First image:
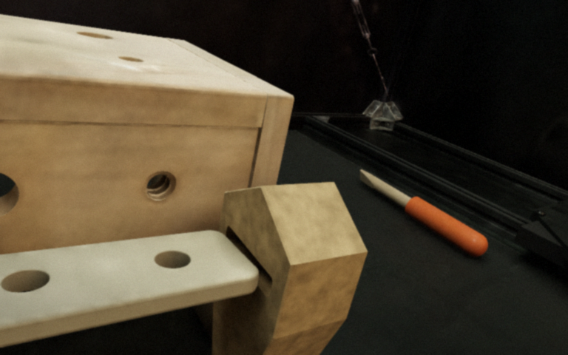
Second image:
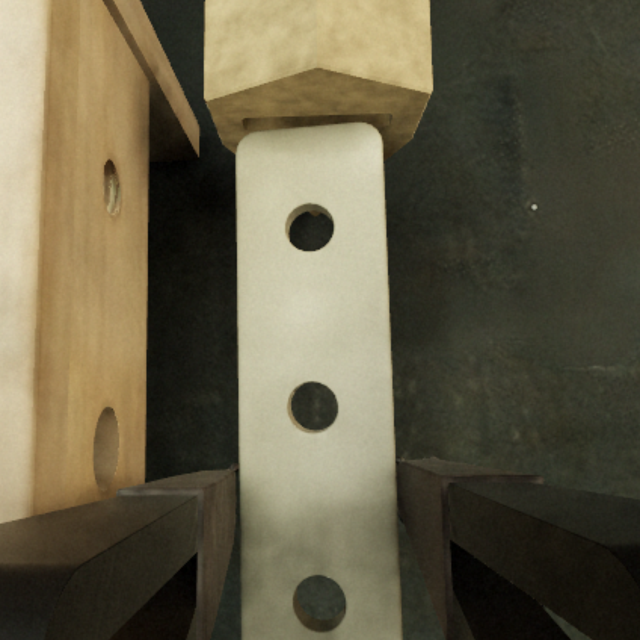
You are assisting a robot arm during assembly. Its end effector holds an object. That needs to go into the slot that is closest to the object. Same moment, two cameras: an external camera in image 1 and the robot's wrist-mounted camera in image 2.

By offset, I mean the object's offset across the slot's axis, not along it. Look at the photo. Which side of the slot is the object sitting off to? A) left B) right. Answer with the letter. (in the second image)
A
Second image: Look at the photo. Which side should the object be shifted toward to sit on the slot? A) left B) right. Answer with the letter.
B
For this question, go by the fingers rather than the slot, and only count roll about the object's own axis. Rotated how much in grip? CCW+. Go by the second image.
+5.1°
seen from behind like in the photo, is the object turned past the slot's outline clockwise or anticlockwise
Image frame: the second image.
anticlockwise
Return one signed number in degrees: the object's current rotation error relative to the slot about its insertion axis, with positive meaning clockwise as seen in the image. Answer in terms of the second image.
-4.9
